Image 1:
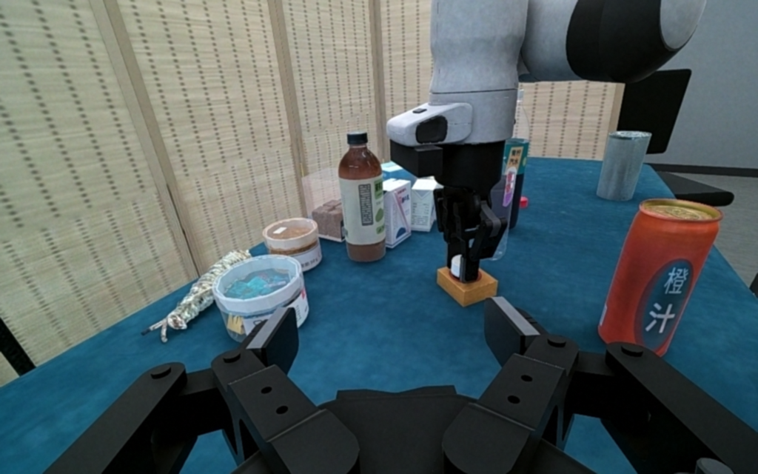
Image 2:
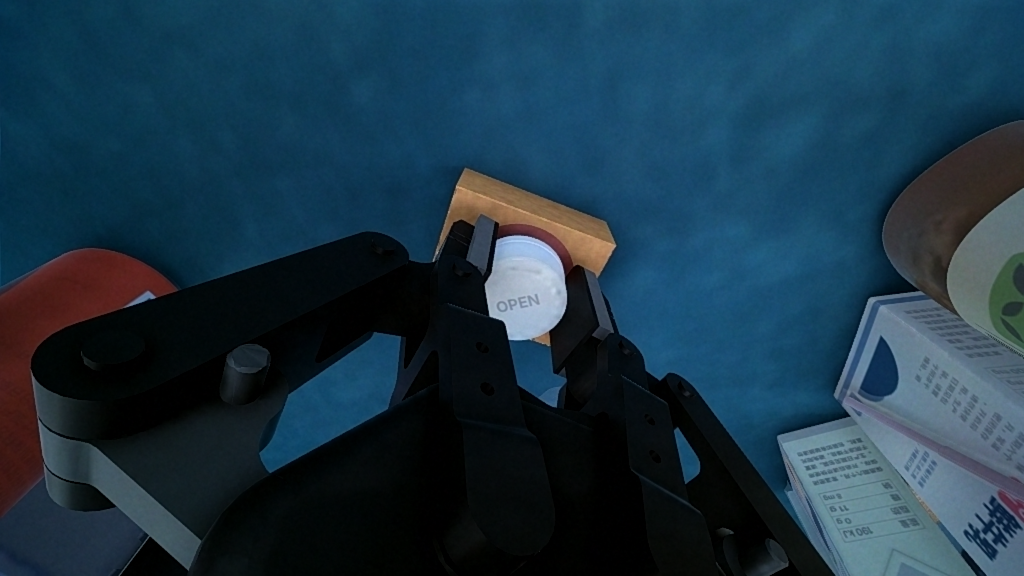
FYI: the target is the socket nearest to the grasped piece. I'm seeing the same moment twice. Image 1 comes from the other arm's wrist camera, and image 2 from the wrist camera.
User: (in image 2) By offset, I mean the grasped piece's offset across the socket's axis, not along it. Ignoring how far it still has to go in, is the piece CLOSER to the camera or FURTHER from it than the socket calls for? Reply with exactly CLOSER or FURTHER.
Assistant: CLOSER
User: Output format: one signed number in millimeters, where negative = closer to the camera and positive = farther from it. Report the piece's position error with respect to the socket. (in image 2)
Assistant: -3
